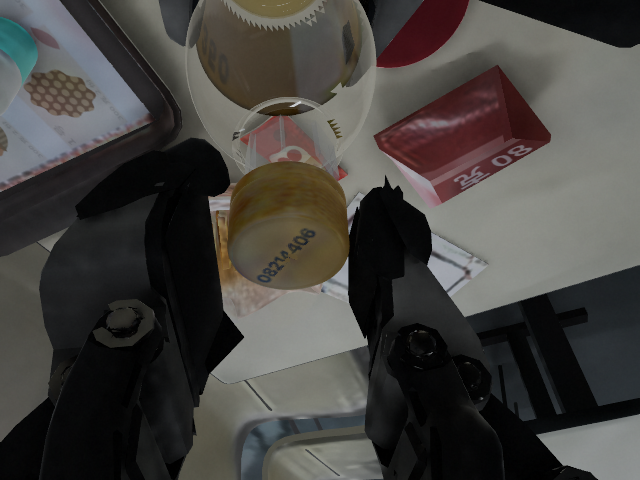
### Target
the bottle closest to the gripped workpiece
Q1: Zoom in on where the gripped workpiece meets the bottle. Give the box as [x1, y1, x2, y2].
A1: [170, 120, 370, 320]
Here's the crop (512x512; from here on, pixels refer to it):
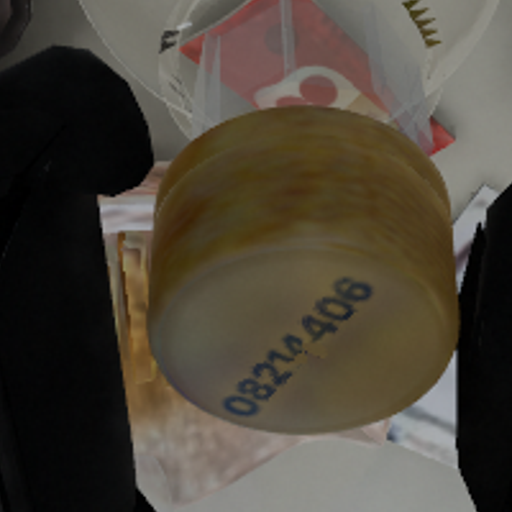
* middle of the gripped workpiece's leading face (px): [303, 216]
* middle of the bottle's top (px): [312, 167]
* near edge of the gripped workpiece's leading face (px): [295, 101]
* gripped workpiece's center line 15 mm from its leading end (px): [304, 331]
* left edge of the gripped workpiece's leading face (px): [156, 221]
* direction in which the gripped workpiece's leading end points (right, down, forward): [-0.04, -0.74, 0.67]
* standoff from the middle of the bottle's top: 1.5 mm
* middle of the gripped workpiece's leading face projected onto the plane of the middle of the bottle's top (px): [303, 207]
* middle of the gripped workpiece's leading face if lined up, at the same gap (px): [313, 177]
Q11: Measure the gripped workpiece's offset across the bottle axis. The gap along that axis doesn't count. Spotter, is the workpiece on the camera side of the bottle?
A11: No
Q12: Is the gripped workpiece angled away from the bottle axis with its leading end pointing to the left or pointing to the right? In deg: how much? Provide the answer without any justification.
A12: right, 2°
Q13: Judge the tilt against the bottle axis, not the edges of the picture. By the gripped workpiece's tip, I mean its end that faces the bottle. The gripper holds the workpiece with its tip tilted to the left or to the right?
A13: The tip is tilted to the right.
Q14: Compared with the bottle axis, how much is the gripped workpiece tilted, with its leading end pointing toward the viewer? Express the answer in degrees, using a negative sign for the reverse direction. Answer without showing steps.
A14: 2
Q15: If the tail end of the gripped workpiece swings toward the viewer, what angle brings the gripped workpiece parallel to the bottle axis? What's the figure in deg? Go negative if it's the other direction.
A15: 2
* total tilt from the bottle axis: 3°
